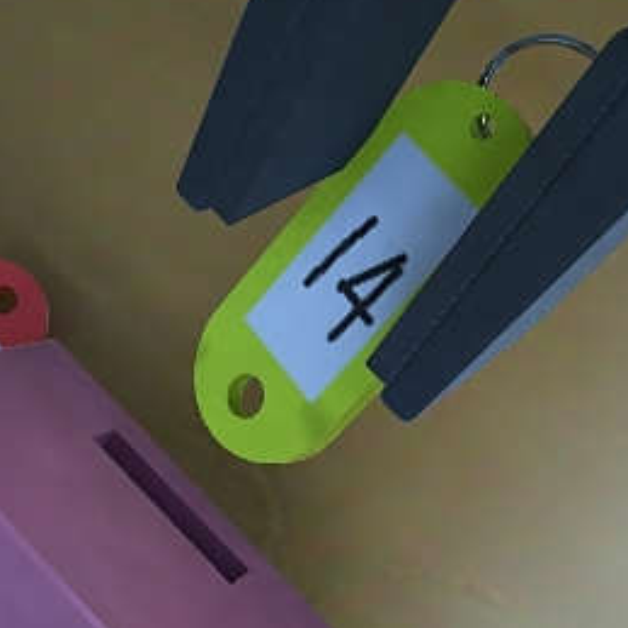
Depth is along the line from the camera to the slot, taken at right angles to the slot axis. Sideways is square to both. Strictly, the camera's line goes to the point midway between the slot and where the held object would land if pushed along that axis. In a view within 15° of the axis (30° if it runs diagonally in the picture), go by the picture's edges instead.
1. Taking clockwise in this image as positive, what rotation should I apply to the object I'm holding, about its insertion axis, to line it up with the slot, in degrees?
-17°
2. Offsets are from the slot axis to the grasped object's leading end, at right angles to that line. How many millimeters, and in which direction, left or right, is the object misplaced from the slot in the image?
1 mm, left
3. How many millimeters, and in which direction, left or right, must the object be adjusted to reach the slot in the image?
1 mm, right
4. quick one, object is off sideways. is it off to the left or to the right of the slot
to the left
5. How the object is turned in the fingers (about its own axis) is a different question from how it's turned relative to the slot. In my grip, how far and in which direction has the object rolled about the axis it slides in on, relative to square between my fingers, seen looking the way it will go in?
15° clockwise
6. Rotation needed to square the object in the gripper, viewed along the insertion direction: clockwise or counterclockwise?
Counterclockwise
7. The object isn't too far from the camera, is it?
Yes, it is.
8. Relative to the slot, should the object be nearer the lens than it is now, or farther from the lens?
Nearer
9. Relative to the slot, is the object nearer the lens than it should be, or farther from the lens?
Farther
